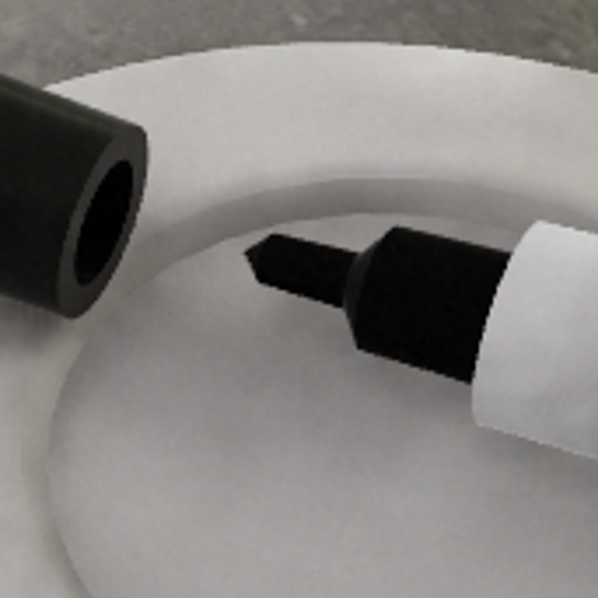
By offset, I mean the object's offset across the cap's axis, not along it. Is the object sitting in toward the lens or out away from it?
in

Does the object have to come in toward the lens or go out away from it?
out

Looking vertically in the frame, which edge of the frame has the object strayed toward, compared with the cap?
The top edge

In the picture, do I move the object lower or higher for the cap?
Move it lower in the picture.

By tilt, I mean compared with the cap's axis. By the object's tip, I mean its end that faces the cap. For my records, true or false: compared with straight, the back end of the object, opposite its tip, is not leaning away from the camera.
True

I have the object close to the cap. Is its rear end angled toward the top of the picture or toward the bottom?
Top
